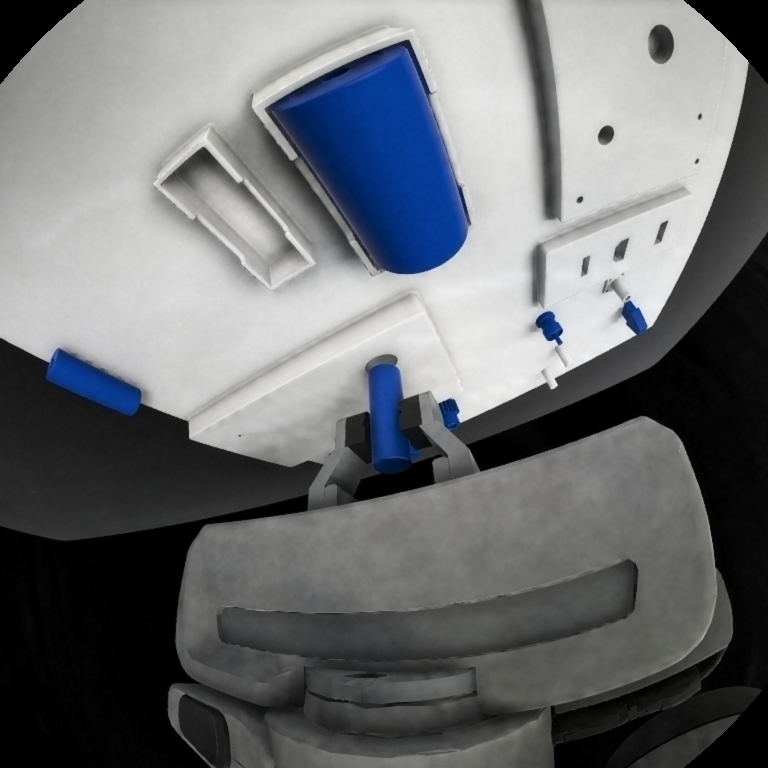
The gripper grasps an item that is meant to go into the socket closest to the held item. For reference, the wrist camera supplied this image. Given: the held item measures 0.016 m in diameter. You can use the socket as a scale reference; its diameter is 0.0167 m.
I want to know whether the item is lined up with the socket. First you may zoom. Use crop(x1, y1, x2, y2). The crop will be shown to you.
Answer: crop(310, 330, 500, 520)
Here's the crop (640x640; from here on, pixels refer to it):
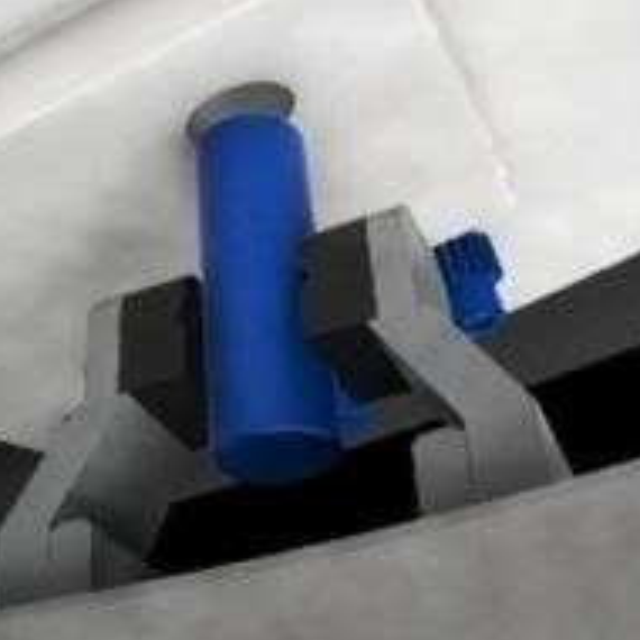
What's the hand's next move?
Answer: Tilt the item's back end 11 degrees to the right and 12 degrees away from the viewer, pivoting on its leading end. Then guide it straight in.
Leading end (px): (249, 148)
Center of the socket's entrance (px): (240, 117)
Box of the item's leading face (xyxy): [194, 111, 304, 183]
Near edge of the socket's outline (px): (230, 88)
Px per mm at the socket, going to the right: 6.8
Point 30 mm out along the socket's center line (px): (304, 296)
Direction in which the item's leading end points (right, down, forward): [-0.07, -0.78, 0.63]
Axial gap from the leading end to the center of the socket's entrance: 0.0058 m
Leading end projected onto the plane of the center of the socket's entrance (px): (237, 116)
